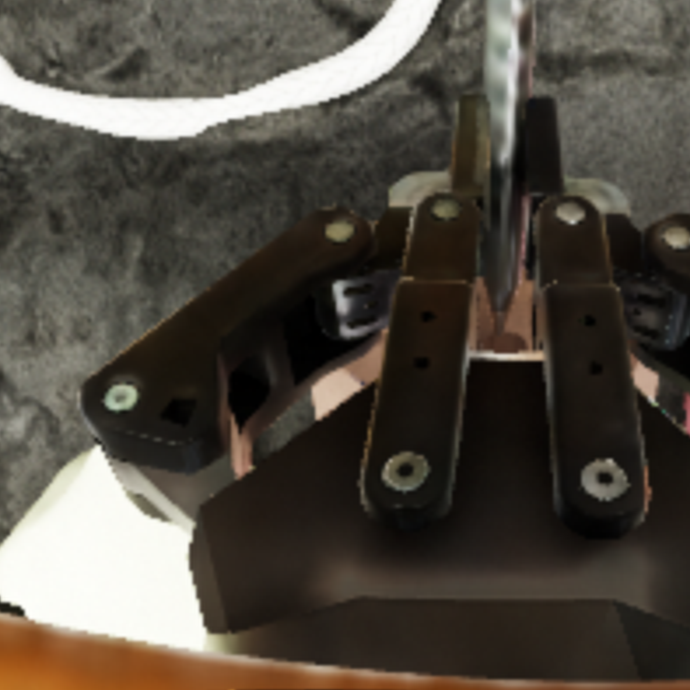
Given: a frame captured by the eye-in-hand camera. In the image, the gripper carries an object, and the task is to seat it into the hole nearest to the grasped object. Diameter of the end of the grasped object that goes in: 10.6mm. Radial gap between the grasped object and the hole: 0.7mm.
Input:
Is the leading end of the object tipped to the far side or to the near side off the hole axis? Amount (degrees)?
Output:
0 degrees
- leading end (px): (498,333)
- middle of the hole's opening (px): (504,347)
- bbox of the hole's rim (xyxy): [481, 331, 528, 363]
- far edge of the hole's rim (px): (504,331)
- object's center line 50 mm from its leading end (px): (505,164)
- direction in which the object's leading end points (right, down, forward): [0.01, 0.81, 0.59]
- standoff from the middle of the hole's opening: 2.8 mm
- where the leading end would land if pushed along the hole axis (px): (498,342)
